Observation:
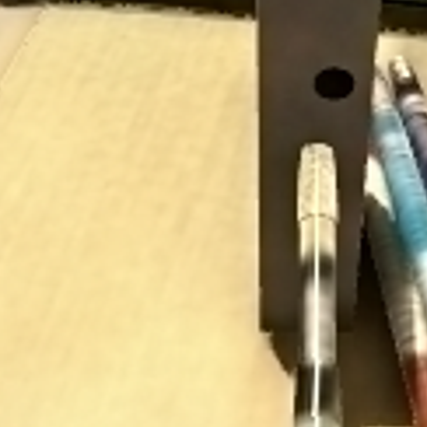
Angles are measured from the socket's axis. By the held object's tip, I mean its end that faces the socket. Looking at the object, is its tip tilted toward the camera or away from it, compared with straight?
toward

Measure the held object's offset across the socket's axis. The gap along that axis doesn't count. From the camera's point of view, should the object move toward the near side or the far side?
Toward the near side.

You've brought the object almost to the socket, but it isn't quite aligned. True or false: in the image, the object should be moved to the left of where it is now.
False

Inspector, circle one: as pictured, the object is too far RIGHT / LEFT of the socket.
Left

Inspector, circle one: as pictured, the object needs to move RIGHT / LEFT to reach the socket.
Right
